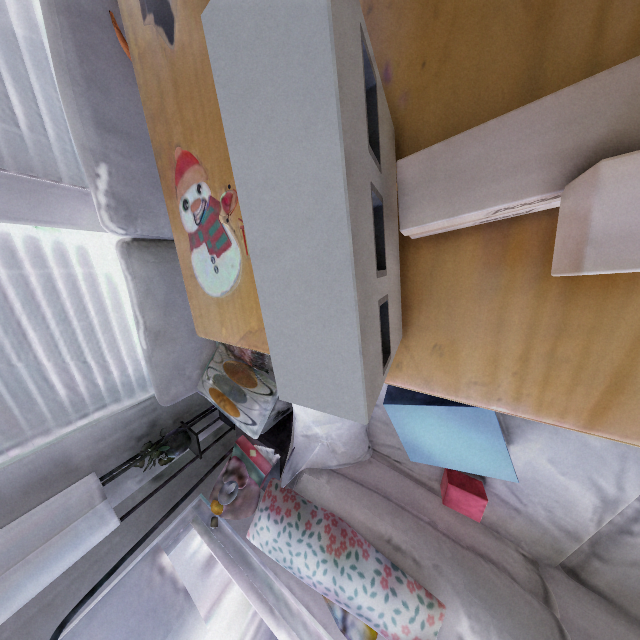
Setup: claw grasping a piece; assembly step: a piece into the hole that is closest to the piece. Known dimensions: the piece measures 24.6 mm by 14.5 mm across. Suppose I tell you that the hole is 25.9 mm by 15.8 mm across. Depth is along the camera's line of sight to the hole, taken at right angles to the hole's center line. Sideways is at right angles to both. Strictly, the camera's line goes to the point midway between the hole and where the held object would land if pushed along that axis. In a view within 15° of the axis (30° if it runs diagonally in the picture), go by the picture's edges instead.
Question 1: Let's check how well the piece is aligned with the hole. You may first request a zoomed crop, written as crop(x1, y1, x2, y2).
crop(250, 0, 640, 390)
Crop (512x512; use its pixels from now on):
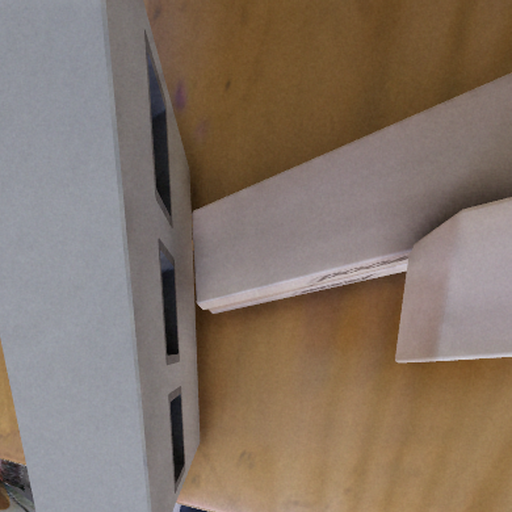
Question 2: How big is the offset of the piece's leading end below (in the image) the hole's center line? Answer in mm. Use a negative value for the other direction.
8.7
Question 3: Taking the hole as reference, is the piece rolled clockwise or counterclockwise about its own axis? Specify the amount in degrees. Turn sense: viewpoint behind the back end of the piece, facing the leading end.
clockwise, 5°
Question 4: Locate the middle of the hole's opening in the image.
(170, 308)
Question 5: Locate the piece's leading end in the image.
(420, 298)
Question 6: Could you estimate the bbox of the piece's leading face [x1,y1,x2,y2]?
[392, 208, 459, 363]
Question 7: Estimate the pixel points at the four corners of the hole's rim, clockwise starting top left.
(160, 250), (173, 266), (178, 354), (167, 355)
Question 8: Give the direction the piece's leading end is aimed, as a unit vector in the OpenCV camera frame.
[-0.86, -0.03, 0.51]
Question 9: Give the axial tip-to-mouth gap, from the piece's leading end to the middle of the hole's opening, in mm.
47.7 mm
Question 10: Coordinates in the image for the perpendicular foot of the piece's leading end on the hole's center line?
(428, 249)
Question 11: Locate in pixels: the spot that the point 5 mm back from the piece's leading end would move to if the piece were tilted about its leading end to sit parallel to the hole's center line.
(462, 291)
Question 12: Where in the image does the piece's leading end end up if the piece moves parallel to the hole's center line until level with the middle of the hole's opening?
(172, 340)
